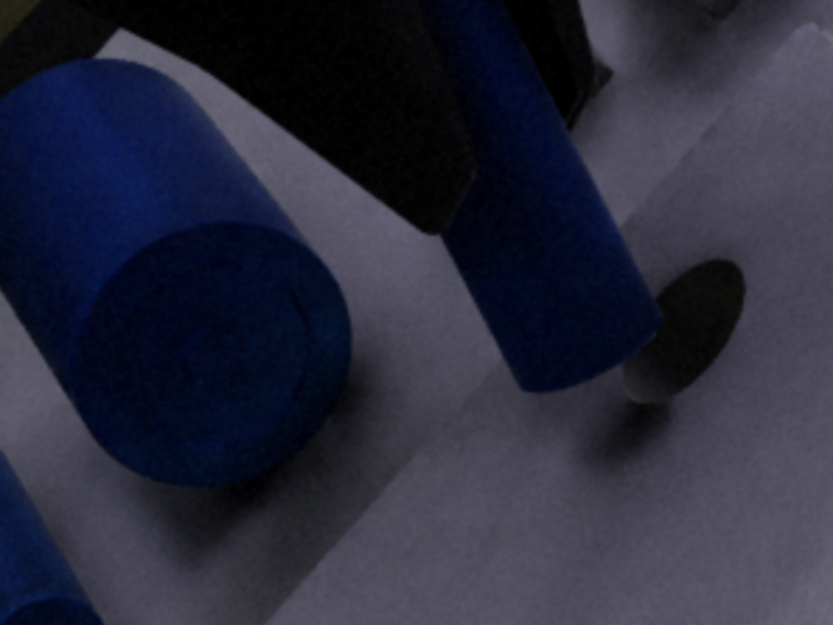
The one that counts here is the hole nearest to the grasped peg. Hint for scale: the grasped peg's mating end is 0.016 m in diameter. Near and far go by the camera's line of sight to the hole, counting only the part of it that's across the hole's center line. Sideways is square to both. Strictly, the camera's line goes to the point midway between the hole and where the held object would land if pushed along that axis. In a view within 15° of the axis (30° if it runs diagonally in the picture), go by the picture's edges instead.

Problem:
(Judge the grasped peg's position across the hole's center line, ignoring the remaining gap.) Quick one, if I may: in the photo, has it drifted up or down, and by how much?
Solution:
Down, 7.4 mm
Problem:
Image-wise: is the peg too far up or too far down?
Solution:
Too far down
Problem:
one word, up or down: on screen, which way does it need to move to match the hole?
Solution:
up
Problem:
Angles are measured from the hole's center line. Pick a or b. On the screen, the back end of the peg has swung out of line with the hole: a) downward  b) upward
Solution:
b
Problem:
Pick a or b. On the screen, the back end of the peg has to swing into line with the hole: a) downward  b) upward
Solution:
a
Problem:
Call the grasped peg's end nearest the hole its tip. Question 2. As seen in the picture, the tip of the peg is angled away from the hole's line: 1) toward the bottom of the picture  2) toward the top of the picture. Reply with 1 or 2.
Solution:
1
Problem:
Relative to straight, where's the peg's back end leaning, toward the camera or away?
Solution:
It's leaning away from the camera.
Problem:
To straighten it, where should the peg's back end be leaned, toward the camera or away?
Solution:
It should be leaned toward the camera.
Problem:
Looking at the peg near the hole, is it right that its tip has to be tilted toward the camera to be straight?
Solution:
No
